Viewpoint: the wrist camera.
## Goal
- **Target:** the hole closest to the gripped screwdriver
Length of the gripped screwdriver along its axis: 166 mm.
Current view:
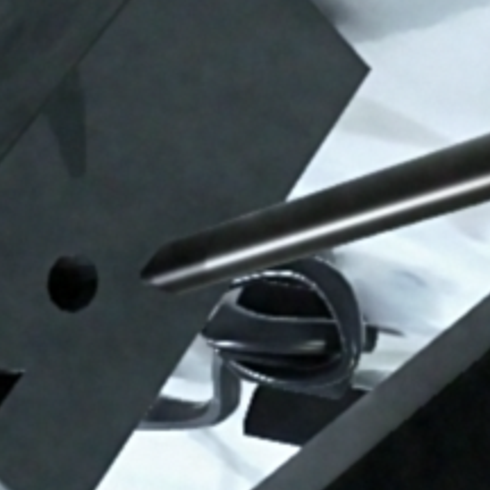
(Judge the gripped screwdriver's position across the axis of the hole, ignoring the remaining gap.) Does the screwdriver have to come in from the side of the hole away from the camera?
Yes

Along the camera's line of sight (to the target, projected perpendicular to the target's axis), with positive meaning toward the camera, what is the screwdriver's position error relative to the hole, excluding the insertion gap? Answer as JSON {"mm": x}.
{"mm": -2}

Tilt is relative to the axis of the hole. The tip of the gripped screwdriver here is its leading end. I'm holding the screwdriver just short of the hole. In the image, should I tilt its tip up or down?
Up

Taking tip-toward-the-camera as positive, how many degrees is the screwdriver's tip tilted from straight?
-8.5 degrees
